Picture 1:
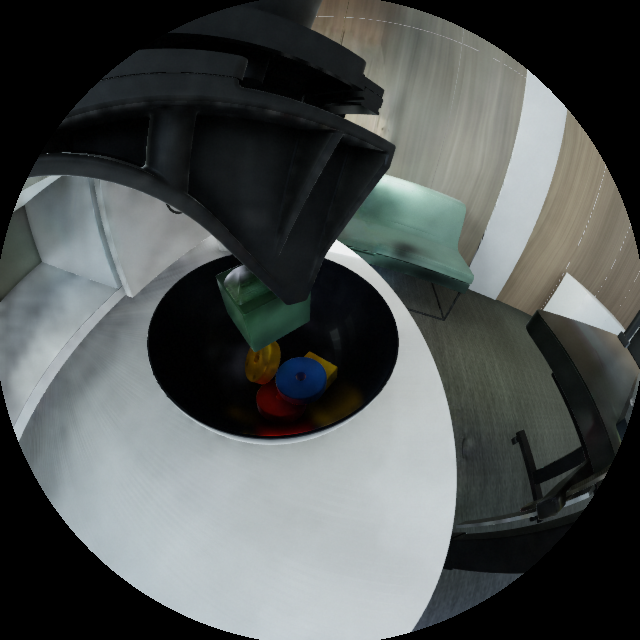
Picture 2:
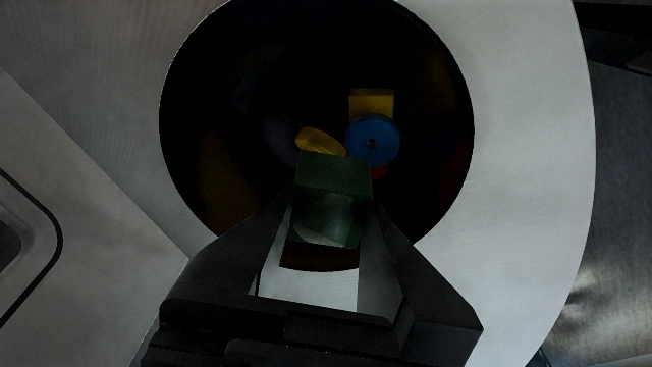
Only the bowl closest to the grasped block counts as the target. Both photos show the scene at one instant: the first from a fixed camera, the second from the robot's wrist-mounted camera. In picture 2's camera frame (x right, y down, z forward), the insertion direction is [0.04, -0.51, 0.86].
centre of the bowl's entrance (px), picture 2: (314, 160)
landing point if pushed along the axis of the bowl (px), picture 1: (267, 321)
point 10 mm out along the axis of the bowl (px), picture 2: (313, 169)
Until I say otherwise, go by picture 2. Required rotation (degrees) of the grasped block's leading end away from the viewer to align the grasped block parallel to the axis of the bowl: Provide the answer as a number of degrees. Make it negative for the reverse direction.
7
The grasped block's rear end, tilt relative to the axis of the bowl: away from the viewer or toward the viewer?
away
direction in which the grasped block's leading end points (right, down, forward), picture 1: [-0.05, 0.66, 0.75]
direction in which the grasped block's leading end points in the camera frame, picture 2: [0.04, -0.61, 0.79]
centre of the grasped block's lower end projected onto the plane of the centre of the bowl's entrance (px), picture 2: (329, 178)
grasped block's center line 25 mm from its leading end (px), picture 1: (261, 285)
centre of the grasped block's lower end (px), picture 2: (329, 182)
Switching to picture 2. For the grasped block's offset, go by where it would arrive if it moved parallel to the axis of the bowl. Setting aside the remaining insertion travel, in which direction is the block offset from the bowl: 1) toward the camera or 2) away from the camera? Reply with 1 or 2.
2
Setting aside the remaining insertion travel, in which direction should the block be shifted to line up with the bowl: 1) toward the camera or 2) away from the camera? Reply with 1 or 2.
1
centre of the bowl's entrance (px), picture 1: (272, 306)
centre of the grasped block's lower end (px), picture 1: (267, 316)
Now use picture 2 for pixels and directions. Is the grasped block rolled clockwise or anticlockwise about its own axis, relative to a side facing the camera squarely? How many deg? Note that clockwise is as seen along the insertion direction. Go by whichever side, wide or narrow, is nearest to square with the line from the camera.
clockwise, 7°
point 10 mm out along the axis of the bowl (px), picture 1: (272, 294)
